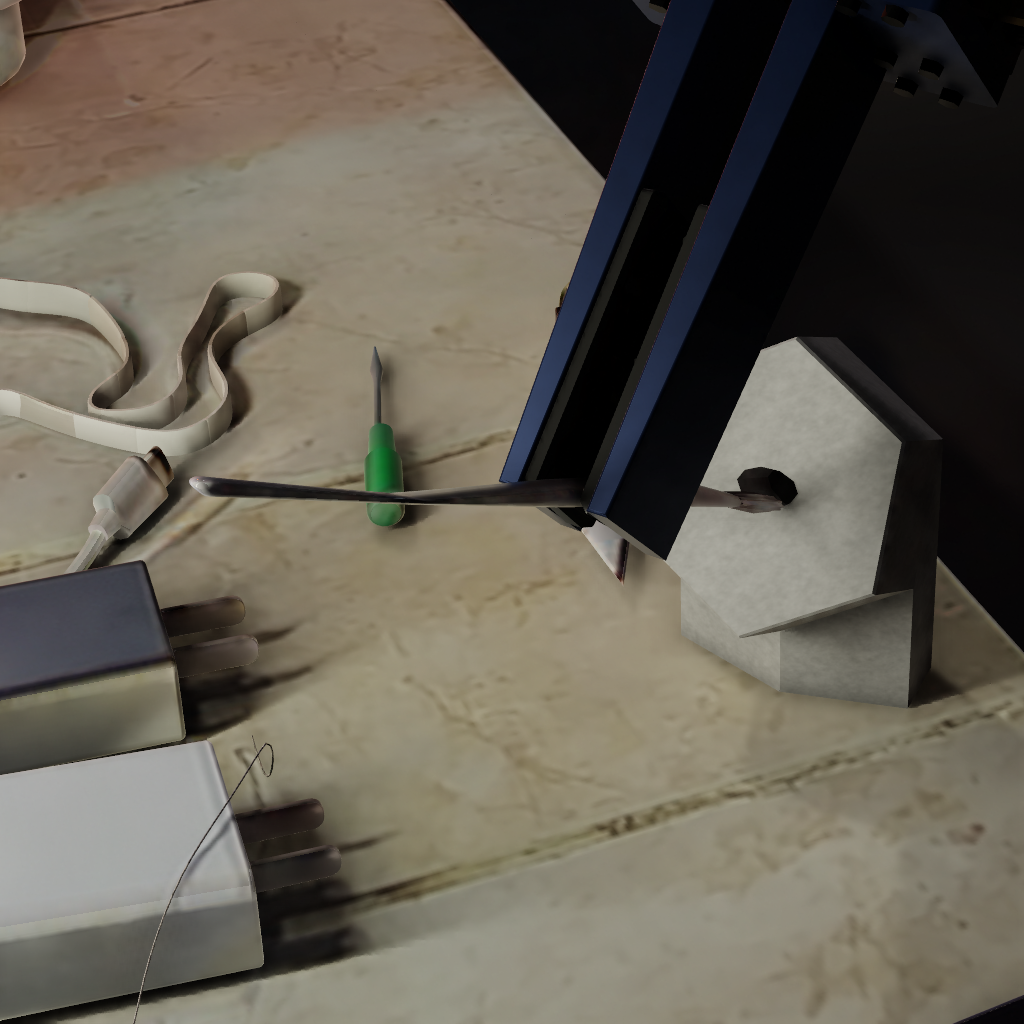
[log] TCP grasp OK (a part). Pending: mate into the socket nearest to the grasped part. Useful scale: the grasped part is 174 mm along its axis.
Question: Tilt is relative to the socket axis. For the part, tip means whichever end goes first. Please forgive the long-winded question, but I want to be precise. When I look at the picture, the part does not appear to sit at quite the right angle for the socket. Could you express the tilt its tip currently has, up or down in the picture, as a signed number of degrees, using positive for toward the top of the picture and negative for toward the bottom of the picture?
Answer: -3°
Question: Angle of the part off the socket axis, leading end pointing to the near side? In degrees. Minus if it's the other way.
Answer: -1
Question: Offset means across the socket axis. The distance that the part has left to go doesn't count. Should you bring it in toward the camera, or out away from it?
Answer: Out away from it
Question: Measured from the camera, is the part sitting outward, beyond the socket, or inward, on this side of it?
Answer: Inward
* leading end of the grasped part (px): x=769, y=502
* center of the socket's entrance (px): x=766, y=488
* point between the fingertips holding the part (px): x=585, y=516
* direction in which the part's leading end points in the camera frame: [0.49, 0.01, 0.87]
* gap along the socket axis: 1.0 mm
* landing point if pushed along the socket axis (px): x=772, y=502
